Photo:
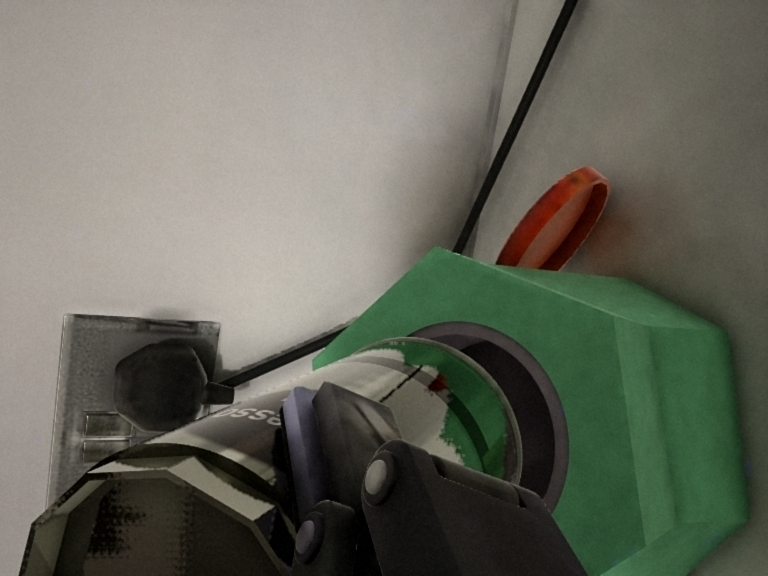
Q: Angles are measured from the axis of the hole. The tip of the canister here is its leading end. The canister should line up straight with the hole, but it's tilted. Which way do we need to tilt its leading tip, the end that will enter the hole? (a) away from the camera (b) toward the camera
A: b

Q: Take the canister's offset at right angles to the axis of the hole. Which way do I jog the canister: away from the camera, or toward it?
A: toward

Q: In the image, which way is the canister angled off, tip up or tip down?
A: Tip up

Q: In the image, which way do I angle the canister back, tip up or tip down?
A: Tip down
